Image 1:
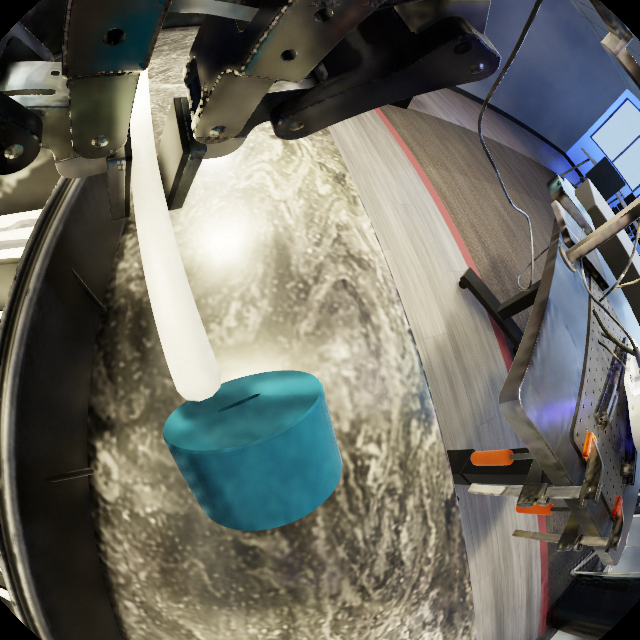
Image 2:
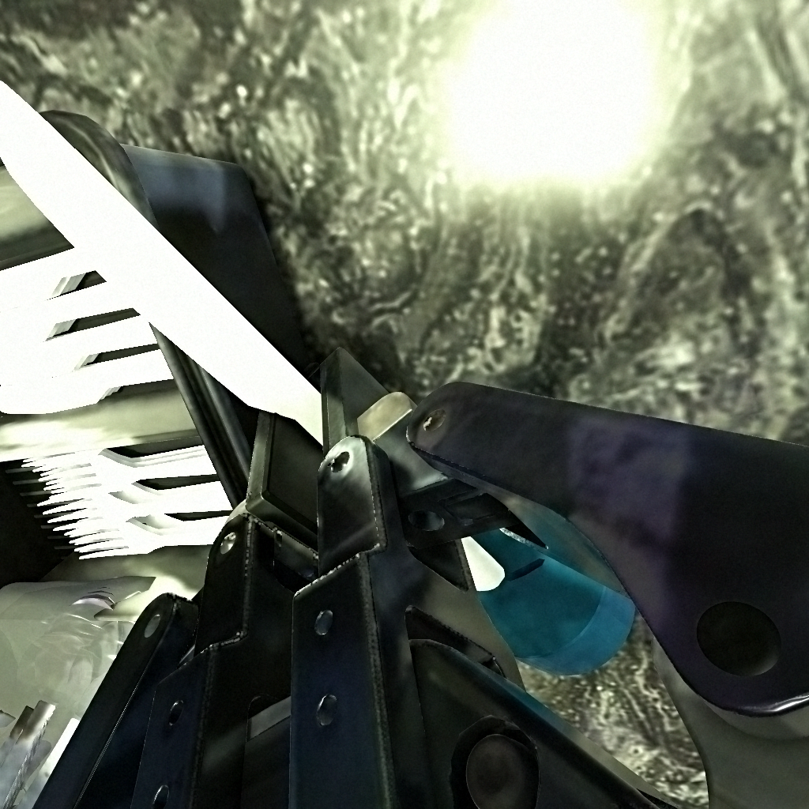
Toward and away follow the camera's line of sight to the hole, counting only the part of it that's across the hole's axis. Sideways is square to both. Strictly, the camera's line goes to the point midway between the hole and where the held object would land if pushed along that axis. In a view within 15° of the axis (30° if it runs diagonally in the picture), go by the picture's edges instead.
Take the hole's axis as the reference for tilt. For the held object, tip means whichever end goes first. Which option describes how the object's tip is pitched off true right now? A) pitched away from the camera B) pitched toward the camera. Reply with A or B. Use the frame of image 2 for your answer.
B
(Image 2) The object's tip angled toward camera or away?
toward
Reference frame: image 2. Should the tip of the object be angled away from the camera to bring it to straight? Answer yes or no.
yes
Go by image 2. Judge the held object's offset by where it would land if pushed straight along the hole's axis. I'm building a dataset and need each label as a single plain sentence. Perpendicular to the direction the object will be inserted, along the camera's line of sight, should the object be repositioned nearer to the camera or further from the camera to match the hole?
It should be repositioned nearer to the camera.
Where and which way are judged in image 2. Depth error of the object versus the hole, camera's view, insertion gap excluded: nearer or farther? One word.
farther
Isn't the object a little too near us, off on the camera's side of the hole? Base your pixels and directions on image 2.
No
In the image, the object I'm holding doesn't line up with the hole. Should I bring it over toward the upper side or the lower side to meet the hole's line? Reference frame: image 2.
upper
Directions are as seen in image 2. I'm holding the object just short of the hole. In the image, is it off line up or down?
down
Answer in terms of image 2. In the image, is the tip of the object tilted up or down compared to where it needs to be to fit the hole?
down
